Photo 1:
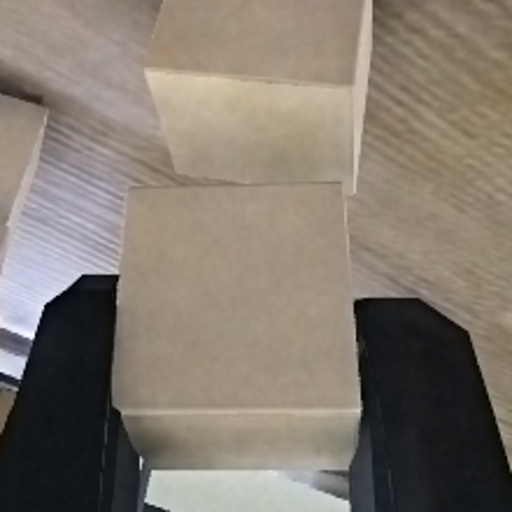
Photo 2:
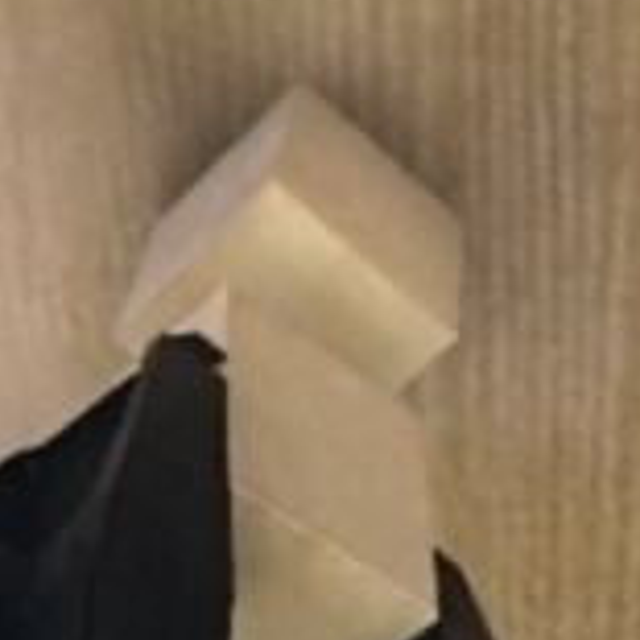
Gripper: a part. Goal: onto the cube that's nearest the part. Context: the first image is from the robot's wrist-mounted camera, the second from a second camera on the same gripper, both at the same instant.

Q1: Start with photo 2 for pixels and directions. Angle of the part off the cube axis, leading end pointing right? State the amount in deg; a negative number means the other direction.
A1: -7.8
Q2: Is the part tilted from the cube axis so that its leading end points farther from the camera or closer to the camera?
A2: Closer
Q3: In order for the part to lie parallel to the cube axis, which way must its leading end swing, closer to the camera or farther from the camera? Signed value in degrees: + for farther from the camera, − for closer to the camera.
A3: 5.7
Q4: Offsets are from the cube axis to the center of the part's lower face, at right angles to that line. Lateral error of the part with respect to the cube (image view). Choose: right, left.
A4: Left
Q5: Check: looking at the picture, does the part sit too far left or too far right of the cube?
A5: Too far left
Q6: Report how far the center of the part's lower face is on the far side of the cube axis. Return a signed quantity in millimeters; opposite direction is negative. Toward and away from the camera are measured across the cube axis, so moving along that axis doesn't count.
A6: 4.1
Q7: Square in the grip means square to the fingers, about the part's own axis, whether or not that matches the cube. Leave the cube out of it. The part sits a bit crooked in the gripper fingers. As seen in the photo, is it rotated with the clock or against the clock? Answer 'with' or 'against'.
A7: against
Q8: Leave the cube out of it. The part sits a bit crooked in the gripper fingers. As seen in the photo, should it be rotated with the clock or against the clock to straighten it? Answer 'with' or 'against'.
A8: with
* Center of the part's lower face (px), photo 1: (242, 227)
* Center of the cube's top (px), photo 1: (254, 137)
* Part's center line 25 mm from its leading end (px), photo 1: (241, 407)
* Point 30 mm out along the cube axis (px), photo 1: (216, 334)
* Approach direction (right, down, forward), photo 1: [0.19, -0.78, 0.59]
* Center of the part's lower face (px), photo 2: (240, 423)
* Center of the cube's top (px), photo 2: (283, 339)
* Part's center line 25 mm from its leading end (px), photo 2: (236, 593)
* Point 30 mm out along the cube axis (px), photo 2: (250, 496)
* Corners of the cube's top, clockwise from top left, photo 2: (107, 339), (272, 179), (462, 338), (294, 485)
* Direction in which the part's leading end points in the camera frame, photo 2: [-0.06, -0.53, 0.85]
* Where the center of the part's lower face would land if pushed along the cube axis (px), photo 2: (254, 363)
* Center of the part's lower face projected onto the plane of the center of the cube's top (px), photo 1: (255, 154)
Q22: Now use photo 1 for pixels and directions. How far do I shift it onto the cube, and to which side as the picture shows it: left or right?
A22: 0.7 mm to the left
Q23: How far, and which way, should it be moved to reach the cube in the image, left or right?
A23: 0.7 mm left
